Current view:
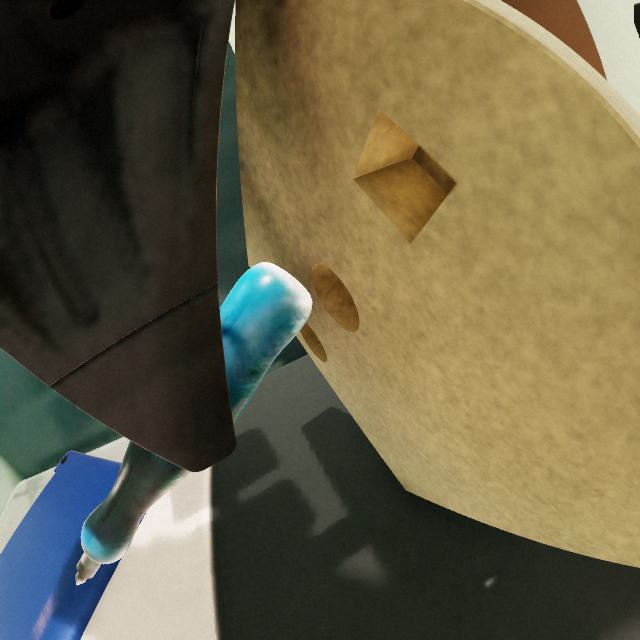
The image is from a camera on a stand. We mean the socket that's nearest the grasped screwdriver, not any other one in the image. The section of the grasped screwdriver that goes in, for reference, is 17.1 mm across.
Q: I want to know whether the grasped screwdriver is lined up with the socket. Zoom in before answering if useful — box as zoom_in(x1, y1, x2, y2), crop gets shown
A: zoom_in(130, 160, 420, 450)
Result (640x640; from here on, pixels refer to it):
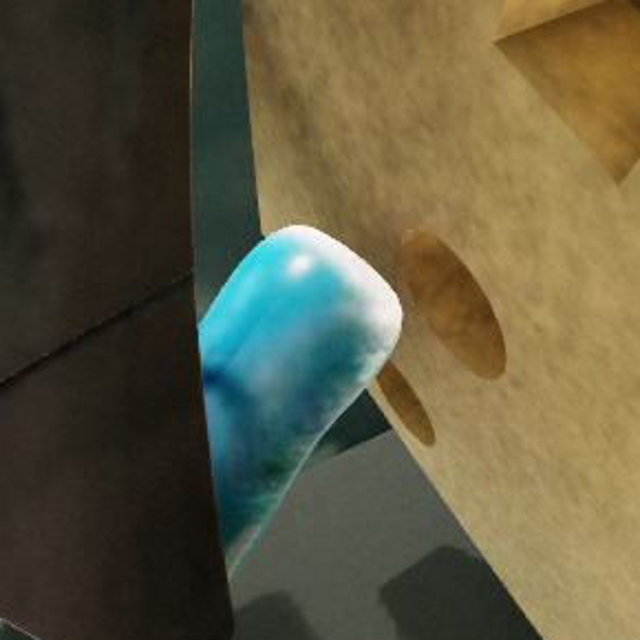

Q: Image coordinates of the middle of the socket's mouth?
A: (450, 306)

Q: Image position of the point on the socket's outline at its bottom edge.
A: (493, 380)

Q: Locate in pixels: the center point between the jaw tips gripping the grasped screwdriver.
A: (178, 599)

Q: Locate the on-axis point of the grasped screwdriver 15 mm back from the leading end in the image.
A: (259, 381)

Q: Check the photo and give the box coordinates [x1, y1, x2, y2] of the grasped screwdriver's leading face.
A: [298, 214, 411, 306]

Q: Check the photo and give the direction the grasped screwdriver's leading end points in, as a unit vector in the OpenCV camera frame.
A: [0.61, -0.79, 0.12]

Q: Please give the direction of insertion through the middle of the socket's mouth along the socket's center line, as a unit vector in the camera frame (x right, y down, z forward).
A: [0.81, -0.51, 0.30]

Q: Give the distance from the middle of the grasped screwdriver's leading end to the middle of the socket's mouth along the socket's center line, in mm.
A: 6

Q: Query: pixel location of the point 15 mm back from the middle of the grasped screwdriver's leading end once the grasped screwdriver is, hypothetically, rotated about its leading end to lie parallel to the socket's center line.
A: (222, 337)

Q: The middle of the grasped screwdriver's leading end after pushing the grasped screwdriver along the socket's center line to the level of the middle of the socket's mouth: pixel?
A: (407, 231)

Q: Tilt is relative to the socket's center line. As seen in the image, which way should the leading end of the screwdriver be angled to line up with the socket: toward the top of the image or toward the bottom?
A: bottom

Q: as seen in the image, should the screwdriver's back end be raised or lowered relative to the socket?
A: it should be raised.

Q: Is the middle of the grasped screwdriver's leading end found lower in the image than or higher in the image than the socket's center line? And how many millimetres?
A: 9 mm higher

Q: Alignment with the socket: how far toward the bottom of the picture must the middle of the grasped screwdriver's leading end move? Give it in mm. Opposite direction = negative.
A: +9

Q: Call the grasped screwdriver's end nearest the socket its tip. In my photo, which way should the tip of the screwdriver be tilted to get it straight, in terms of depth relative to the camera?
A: Away from the camera

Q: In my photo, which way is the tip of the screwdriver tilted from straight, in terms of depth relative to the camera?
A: Toward the camera
